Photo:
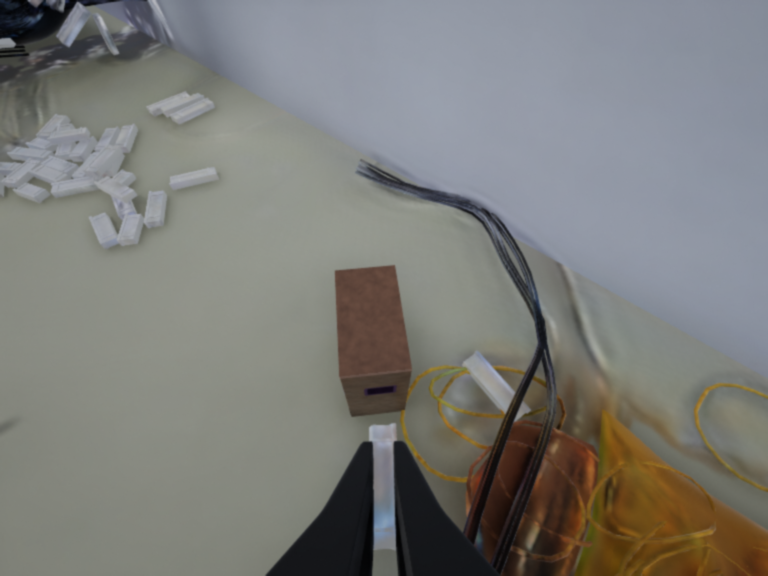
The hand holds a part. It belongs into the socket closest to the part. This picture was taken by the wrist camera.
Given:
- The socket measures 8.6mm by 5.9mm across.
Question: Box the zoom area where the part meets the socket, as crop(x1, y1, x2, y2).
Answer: crop(300, 310, 500, 510)
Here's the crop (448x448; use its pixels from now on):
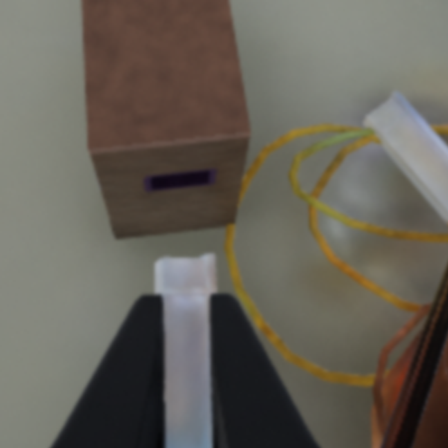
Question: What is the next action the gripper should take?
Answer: Tilt the part's rear end 5.5° to the right and 4.1° toward the viewer, pivoting on its leading end. Roll it 16.3° anticlockwise, as seen from its rear end. Then push it straight in.
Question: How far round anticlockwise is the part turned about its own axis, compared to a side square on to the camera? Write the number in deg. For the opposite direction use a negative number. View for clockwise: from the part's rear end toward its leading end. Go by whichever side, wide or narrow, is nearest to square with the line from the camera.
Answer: -16.4
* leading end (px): (185, 255)
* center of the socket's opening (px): (180, 180)
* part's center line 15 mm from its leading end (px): (186, 378)
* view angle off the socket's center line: 72.2°
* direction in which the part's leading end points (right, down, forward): [-0.02, -0.87, 0.50]
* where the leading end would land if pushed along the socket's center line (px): (177, 181)
